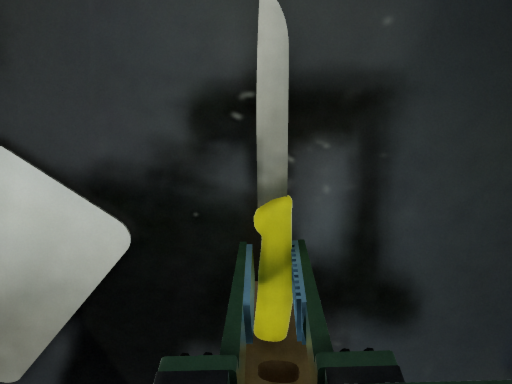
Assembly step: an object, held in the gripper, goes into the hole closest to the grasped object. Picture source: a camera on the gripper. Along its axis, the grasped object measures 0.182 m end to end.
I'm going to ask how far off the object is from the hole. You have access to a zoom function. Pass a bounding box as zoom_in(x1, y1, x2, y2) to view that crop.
zoom_in(180, 204, 360, 384)
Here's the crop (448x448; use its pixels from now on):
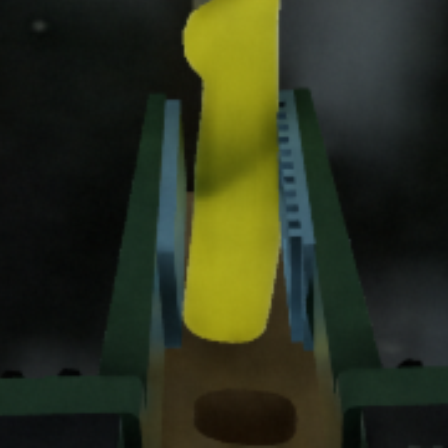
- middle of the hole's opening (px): (245, 416)
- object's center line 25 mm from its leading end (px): (231, 254)
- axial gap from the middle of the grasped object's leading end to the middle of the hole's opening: 11.1 mm
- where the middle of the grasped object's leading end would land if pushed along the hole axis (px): (226, 367)
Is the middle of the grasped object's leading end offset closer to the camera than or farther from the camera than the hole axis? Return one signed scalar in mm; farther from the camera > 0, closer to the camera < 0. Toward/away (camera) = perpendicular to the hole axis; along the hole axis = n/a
13.0
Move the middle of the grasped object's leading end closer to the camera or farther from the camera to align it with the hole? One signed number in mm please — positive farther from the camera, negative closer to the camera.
-13.0
